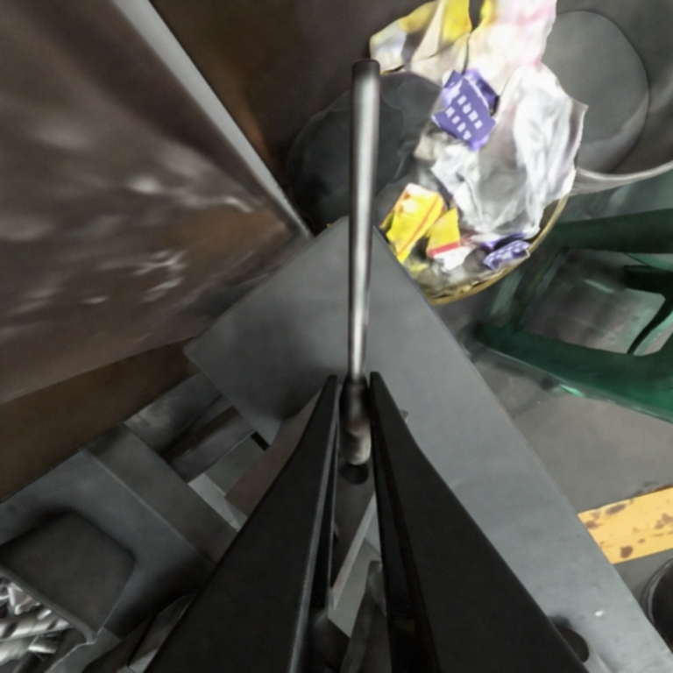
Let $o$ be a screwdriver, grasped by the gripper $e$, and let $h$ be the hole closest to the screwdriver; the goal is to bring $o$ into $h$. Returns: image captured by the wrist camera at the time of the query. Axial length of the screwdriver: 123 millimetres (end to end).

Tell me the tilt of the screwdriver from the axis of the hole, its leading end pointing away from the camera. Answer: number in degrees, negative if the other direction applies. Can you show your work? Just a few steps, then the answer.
If it were straight, the screwdriver would be seen about 33° from end-on
It's seen about 29° from end-on
Its rear end leans 33 - 29 = 4° nearer to the camera, so its leading end points further from the camera
Final answer: 4

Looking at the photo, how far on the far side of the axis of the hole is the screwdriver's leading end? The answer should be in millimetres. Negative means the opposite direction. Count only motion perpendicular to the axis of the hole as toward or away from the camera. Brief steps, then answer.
Leading end at [353, 450], hole at [352, 468]
Gap along the axis ≈ 6.6 mm
Pushed straight in, it lands at [353, 458]
Its miss has a component of 10.1 px further from the camera
Scale that way ≈ 2.06 px/mm
Offset = 10.1 / 2.06 = 4.9 mm
Final answer: 4.9

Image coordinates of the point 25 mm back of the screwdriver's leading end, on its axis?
[355, 417]

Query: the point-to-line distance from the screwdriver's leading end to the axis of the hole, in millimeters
4.9
